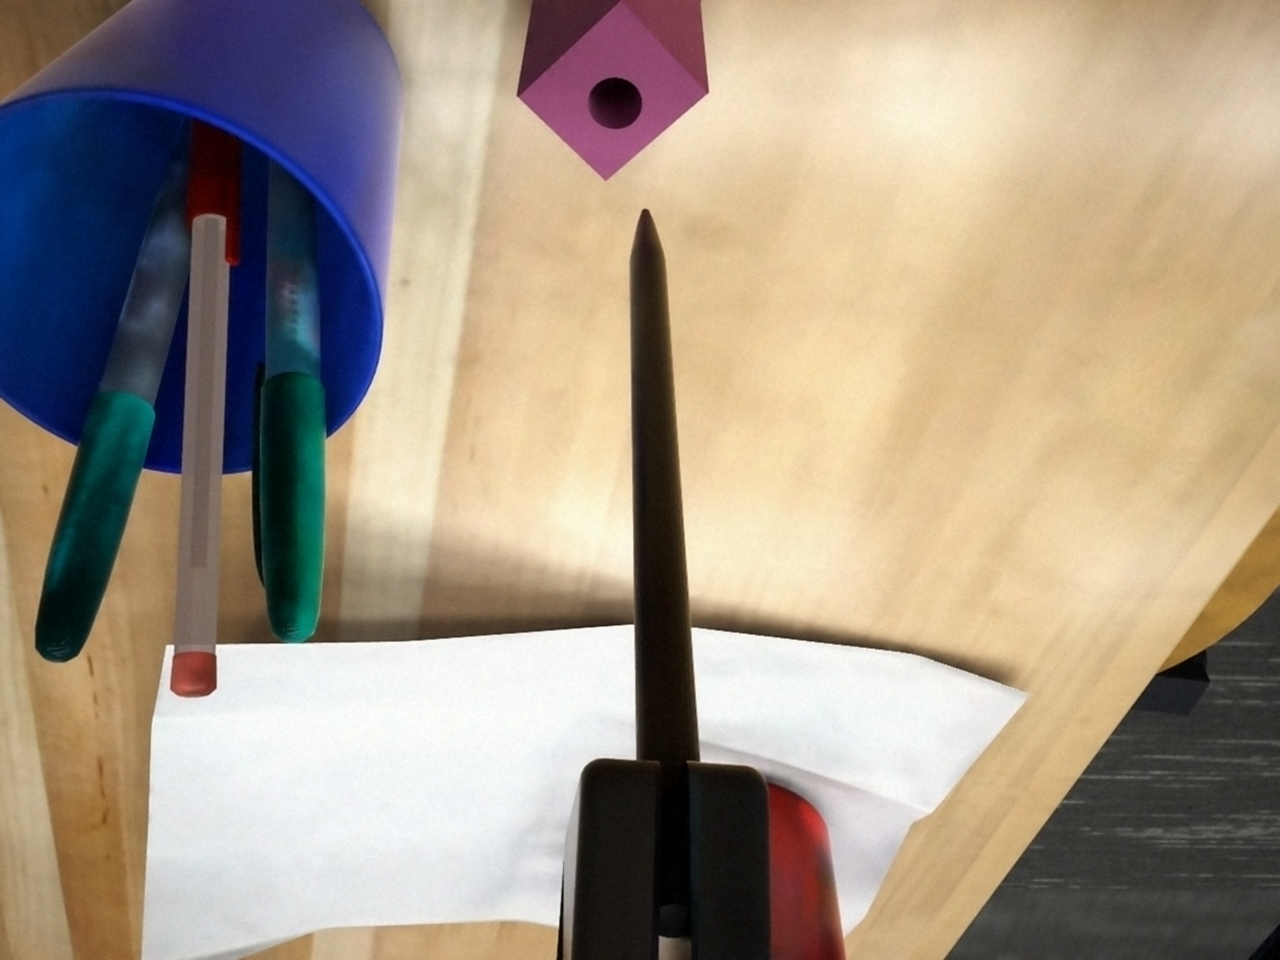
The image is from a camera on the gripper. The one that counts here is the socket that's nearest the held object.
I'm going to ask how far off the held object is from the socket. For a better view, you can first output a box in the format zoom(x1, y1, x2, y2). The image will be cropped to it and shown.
zoom(430, 10, 790, 370)
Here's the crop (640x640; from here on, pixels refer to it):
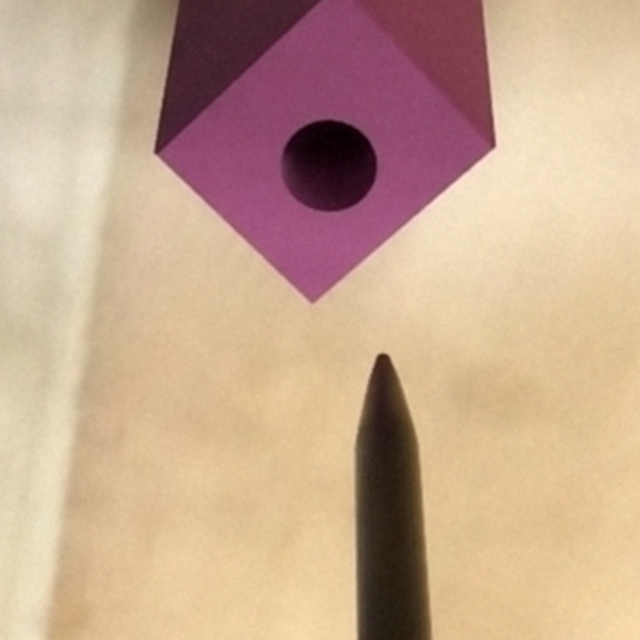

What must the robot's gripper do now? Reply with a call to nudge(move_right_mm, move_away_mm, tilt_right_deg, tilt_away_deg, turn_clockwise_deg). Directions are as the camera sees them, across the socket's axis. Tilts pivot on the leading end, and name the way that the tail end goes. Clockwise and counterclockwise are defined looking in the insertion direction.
nudge(-5.9, -9.0, -1, 7, 0)
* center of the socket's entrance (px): [329, 166]
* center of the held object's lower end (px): [383, 360]
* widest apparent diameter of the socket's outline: 97 px
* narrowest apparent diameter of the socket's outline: 91 px
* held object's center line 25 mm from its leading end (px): [387, 466]
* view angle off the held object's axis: 23°
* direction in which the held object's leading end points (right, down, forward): [-0.01, -0.57, 0.82]
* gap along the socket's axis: 26 mm
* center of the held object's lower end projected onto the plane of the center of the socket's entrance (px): [382, 244]
